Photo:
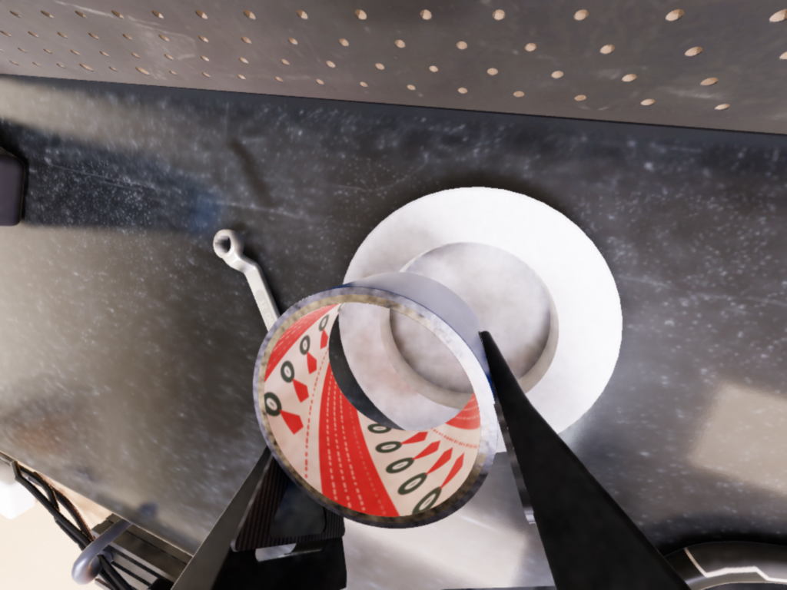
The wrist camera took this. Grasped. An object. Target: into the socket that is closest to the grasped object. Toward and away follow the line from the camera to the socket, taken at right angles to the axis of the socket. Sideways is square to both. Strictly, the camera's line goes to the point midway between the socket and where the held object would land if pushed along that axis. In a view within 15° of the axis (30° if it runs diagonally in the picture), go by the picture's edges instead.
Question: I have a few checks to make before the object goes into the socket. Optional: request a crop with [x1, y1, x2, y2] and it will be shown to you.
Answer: [170, 130, 630, 590]
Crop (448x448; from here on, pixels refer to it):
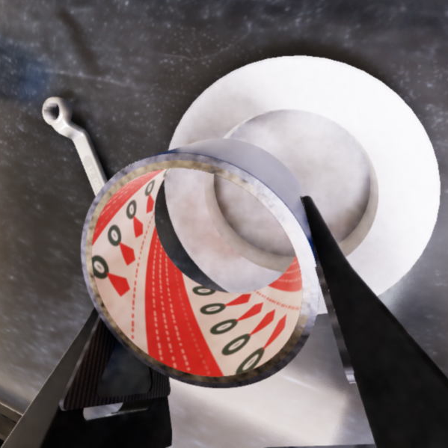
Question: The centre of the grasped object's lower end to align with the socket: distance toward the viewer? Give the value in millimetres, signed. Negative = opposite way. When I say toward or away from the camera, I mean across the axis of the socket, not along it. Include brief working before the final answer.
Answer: Leading end at (222, 223), socket at (284, 194)
Gap along the axis ≈ 13.8 mm
Pushed straight in, it lands at (229, 213)
Its miss has a component of 41.6 px away from the viewer
Scale that way ≈ 1.82 px/mm
Offset = 41.6 / 1.82 = 22.9 mm
Answer: 22.9
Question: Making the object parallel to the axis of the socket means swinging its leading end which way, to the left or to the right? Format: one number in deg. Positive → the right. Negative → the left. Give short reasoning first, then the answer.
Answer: Leading end at (222, 223)
30 mm back along its center line: (203, 252)
If it were straight, that would be at (202, 252)
The difference has a component of 0.4 px to the right
At about 2.56 px/mm, that's 0.4 / 2.56 = 0.2 mm
Its back end leans asin(0.2 / 30) = 0° that way
Answer: 0
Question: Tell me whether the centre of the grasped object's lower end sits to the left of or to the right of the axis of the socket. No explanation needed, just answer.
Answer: Left
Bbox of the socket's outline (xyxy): [204, 109, 378, 272]
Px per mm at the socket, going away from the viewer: 1.9
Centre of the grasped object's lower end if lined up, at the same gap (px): (282, 203)
